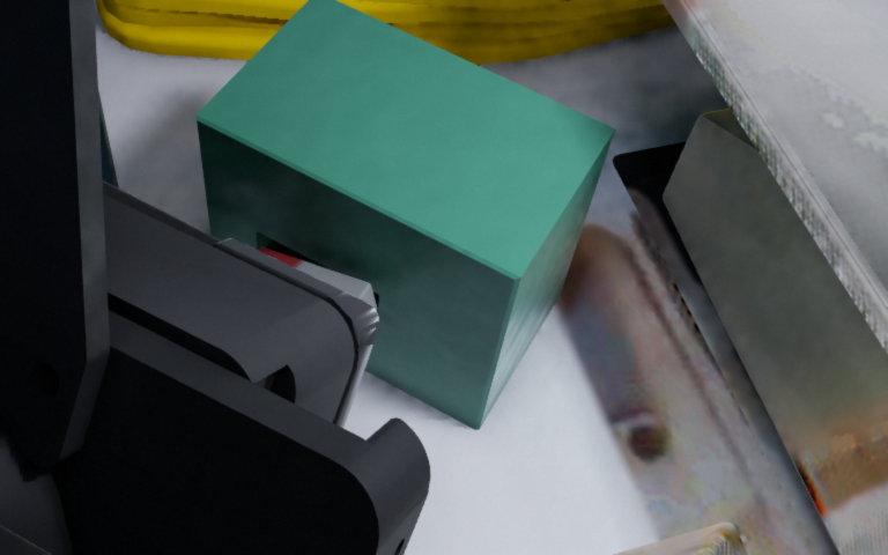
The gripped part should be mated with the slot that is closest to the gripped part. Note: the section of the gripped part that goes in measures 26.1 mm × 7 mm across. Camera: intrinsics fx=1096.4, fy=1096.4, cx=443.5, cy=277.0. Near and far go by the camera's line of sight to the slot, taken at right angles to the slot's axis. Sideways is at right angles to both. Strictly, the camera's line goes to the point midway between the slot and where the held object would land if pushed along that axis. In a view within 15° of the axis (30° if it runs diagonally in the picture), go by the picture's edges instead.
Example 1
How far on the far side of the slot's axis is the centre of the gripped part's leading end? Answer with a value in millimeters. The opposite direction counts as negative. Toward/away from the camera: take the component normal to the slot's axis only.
-5.4

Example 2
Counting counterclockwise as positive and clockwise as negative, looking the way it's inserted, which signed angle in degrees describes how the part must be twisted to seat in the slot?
-16°

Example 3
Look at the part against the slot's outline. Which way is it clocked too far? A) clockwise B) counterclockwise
B

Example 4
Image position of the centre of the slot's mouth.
x=316, y=275

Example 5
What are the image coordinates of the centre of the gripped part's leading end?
x=319, y=276

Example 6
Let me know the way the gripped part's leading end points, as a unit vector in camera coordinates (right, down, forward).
[0.49, -0.68, 0.55]

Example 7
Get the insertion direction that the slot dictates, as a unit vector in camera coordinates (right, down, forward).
[0.48, -0.69, 0.54]

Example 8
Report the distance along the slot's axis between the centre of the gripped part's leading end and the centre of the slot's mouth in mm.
2.8 mm

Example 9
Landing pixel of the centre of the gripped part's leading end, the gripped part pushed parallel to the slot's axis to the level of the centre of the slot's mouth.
x=327, y=266
